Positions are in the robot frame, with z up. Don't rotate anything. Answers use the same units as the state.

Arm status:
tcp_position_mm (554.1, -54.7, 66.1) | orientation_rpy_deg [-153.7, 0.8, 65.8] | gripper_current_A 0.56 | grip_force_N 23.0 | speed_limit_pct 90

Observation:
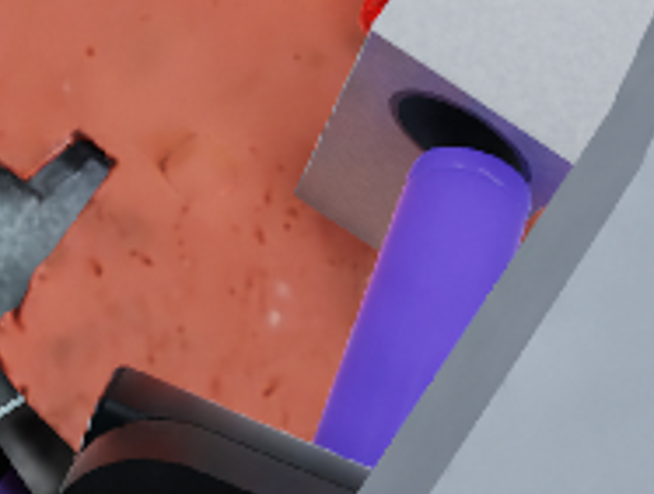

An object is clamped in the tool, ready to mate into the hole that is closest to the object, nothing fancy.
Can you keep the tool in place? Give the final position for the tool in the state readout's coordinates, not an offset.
(554.1, -54.7, 66.1)
